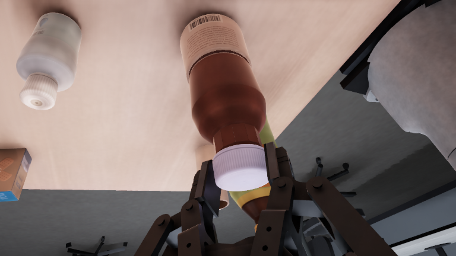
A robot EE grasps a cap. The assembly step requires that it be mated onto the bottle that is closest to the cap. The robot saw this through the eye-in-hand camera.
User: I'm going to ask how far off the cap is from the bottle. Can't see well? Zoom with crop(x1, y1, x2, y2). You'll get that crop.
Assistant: crop(190, 130, 290, 230)
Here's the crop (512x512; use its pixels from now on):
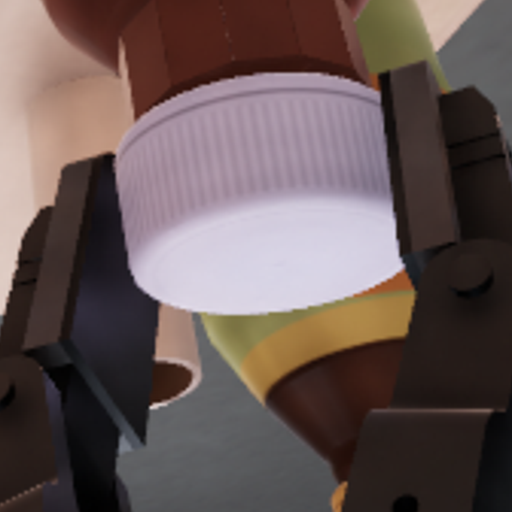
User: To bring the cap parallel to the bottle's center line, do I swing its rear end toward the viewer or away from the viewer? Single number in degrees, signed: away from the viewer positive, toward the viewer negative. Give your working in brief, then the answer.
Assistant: If it were straight, the cap would be seen about 61° from end-on
It's seen about 63° from end-on
Its rear end leans 63 - 61 = 2° away from the viewer, so its leading end points toward the viewer
Answer: -2
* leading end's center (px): (258, 141)
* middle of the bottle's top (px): (253, 126)
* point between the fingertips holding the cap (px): (265, 182)
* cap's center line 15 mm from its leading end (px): (273, 238)
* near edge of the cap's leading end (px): (242, 71)
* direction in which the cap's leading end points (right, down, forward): [-0.11, -0.83, 0.55]
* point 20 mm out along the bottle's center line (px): (281, 251)
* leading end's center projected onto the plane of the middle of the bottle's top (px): (255, 126)
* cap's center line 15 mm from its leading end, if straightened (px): (279, 235)
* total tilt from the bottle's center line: 4°
